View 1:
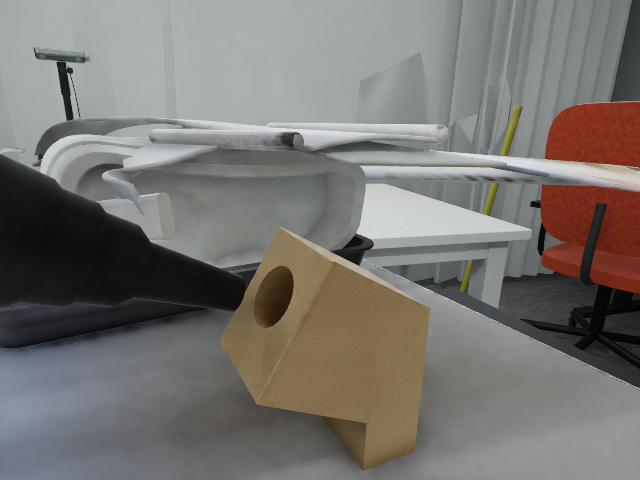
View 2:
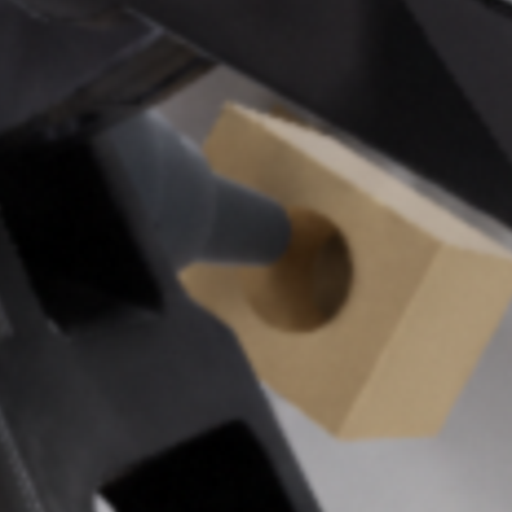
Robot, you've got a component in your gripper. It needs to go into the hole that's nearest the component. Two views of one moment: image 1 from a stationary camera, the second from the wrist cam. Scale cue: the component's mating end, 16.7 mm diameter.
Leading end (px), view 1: [235, 293]
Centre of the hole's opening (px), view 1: [272, 296]
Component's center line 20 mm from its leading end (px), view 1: [164, 275]
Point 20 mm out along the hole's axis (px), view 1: [210, 272]
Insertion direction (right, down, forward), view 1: [0.73, 0.37, 0.58]
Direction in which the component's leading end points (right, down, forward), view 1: [0.76, 0.30, 0.58]
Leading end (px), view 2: [260, 231]
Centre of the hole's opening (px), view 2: [295, 269]
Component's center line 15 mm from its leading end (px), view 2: [207, 218]
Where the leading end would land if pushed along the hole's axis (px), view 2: [285, 236]
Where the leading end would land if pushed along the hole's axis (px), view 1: [262, 302]

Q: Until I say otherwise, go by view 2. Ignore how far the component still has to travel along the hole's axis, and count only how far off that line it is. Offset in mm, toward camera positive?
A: -2 mm

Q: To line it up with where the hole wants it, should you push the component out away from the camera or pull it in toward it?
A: Pull in

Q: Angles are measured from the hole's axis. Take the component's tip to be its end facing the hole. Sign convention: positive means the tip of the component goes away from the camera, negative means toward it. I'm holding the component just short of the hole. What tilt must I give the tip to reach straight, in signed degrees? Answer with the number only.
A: 4

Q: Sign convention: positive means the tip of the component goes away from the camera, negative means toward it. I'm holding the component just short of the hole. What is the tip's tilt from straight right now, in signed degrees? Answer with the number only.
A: -4

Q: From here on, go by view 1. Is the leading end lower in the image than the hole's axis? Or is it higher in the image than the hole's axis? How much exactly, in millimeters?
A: Lower, 3 mm

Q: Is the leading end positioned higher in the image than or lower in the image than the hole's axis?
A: Lower

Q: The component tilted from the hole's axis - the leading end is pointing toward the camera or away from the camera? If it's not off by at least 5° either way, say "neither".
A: neither
